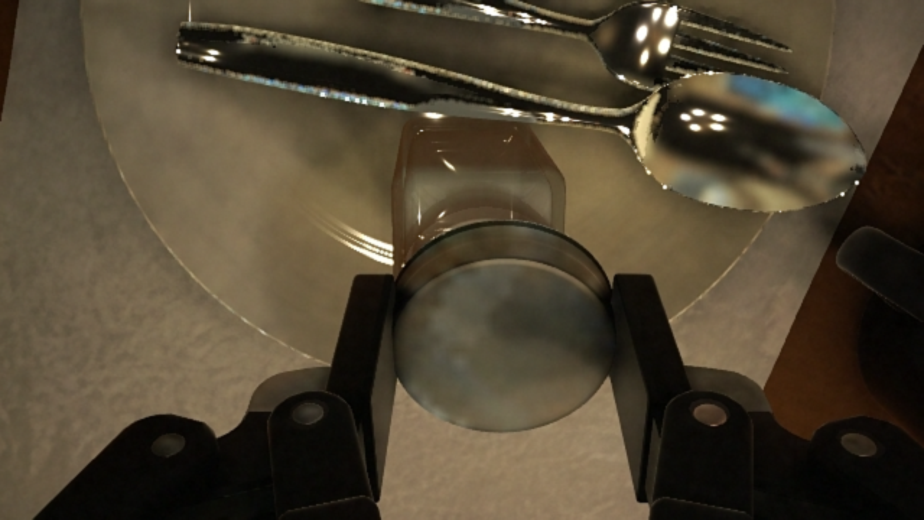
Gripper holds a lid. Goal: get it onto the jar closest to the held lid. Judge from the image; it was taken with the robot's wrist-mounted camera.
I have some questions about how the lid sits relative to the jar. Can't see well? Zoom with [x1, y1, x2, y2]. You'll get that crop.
[320, 120, 720, 520]
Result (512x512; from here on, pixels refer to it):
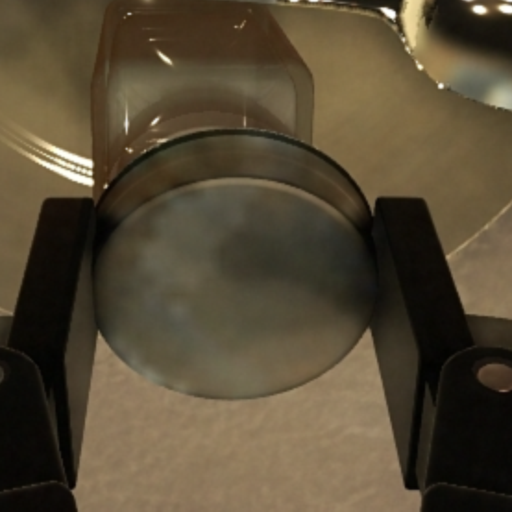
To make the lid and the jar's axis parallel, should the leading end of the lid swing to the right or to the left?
left
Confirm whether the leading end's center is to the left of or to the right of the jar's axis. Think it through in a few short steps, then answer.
Leading end at [230, 249], jar at [209, 217]
Gap along the axis ≈ 20.7 mm
Pushed straight on, it lands at [221, 204]
Its miss has a component of 14.5 px to the right
Scale that way ≈ 5.89 px/mm
Offset = 14.5 / 5.89 = 2.5 mm
Answer: right
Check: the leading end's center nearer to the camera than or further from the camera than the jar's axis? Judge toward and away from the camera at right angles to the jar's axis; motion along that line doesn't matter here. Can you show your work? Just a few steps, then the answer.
Leading end at [230, 249], jar at [209, 217]
Gap along the axis ≈ 20.7 mm
Pushed straight on, it lands at [221, 204]
Its miss has a component of 10.5 px nearer to the camera
Scale that way ≈ 5.54 px/mm
Offset = 10.5 / 5.54 = 1.9 mm
Answer: nearer
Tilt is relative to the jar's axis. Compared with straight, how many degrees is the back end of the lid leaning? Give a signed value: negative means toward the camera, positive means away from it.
+15°
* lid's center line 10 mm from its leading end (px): [233, 291]
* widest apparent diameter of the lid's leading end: 289 px
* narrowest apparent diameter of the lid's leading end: 230 px
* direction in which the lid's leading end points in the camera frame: [0.00, -0.55, 0.84]
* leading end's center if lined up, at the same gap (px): [217, 263]
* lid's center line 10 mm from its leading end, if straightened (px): [235, 275]
